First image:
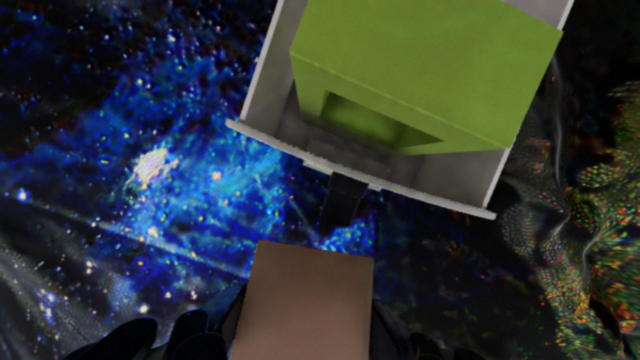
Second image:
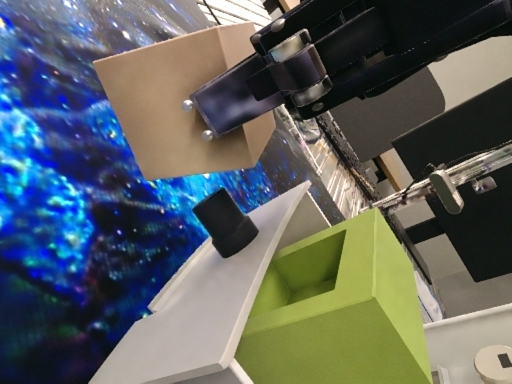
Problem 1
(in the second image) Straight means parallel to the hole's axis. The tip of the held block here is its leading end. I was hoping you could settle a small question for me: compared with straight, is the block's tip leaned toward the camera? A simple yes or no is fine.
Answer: No
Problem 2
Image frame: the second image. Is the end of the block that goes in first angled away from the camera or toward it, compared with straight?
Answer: away
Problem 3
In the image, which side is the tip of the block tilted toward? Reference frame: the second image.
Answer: Left
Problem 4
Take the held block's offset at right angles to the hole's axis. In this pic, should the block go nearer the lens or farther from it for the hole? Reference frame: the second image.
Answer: Nearer
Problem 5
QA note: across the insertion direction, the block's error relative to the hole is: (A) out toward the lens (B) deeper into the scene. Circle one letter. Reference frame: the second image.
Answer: B
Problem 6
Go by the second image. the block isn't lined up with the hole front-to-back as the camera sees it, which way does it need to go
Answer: forward, toward the camera
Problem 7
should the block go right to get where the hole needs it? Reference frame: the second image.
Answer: no
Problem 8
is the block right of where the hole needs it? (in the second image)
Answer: yes
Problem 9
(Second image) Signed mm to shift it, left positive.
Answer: 2 mm
